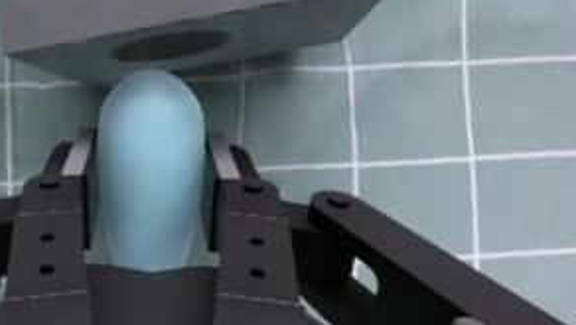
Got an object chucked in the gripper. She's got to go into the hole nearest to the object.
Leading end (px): [151, 70]
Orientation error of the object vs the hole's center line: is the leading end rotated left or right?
Right
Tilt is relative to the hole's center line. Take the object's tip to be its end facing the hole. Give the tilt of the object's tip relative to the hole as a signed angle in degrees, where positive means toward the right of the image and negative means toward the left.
+8°
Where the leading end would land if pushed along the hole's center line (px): [148, 49]
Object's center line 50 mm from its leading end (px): [150, 239]
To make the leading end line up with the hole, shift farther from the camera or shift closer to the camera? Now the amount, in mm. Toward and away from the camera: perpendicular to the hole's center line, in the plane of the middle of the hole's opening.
Unclear from this view: somewhere between 5.0 mm closer and 7.0 mm farther. I'd look again from closer, or from another side.
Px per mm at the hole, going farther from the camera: 0.7
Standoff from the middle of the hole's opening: 6.3 mm
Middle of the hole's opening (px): [171, 47]
